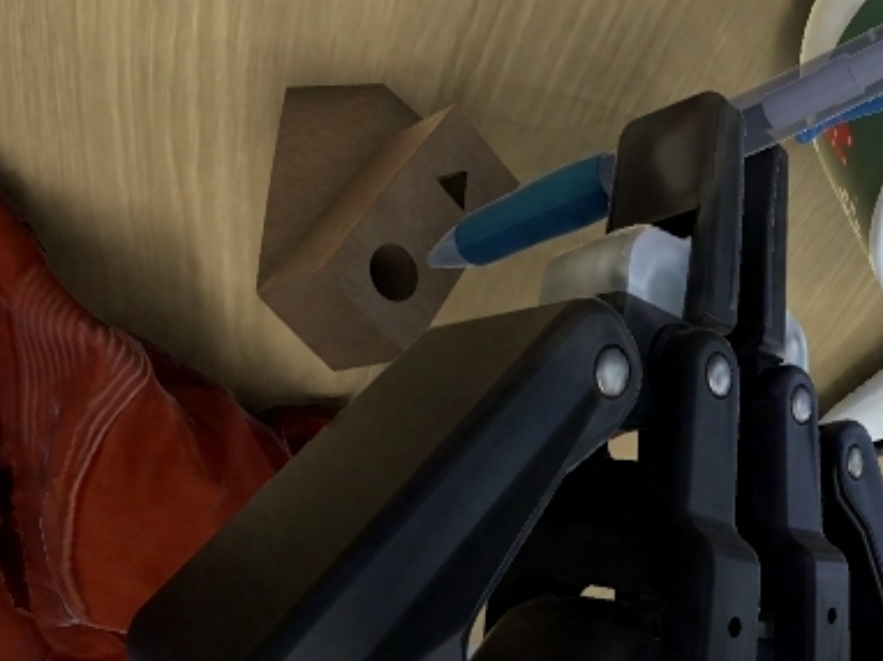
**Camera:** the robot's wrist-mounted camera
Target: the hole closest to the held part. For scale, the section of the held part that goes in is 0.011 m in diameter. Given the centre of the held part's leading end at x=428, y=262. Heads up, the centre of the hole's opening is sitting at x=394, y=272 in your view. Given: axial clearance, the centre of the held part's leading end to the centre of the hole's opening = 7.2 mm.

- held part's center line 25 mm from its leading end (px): x=507, y=227
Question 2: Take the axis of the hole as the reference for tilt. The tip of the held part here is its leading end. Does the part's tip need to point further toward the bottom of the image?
No
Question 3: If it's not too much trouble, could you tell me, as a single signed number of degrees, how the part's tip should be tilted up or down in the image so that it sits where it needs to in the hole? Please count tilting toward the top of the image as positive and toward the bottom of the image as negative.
+4°
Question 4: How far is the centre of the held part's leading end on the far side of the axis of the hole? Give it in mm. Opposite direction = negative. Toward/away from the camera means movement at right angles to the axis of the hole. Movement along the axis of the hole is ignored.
+4.4
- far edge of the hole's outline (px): x=416, y=265
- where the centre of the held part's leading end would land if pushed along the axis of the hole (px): x=409, y=268
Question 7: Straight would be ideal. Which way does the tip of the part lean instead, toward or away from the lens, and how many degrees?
Toward the lens, 4°
